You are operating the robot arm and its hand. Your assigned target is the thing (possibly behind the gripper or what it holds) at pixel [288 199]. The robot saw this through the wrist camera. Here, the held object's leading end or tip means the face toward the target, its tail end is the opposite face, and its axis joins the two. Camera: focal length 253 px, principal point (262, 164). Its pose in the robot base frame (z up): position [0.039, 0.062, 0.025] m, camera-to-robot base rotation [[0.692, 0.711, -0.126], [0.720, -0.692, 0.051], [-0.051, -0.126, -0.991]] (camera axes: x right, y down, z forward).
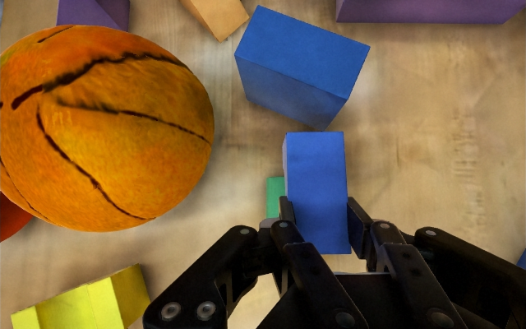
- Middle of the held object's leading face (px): (307, 193)
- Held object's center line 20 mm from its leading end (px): (312, 192)
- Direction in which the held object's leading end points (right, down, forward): [0.00, 0.15, 0.99]

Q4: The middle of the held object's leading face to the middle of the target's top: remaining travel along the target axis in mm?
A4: Unclear from nearly end-on: roughly 0 to 14 mm. A look from the side would settle it.
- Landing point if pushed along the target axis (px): (306, 193)
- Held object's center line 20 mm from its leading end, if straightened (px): (311, 193)

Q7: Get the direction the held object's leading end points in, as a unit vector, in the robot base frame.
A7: [-0.01, -0.05, -1.00]

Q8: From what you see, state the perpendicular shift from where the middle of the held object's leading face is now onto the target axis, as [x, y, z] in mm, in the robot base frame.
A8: [-6.7, -13.3, 0.0]

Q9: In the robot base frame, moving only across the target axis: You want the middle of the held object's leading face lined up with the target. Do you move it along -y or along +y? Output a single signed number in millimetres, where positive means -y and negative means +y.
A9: 13.3

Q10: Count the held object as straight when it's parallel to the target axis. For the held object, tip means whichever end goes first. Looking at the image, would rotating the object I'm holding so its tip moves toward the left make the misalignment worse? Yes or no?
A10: Yes

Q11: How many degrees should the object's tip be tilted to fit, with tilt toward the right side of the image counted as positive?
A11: 2.7°

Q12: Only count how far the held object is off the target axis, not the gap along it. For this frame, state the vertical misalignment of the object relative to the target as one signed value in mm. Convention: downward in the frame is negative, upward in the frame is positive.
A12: +4.4 mm

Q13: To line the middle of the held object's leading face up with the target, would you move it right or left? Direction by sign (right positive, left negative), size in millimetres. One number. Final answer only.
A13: -14.2

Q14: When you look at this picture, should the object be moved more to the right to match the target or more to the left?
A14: left

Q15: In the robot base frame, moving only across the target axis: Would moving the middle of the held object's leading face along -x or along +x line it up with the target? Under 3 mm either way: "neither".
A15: -x

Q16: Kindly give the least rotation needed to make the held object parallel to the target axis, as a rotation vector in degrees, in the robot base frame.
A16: [3, -1, 0]

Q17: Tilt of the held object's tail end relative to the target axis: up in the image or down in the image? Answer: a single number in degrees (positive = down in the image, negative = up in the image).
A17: -1.5
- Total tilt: 3.1°
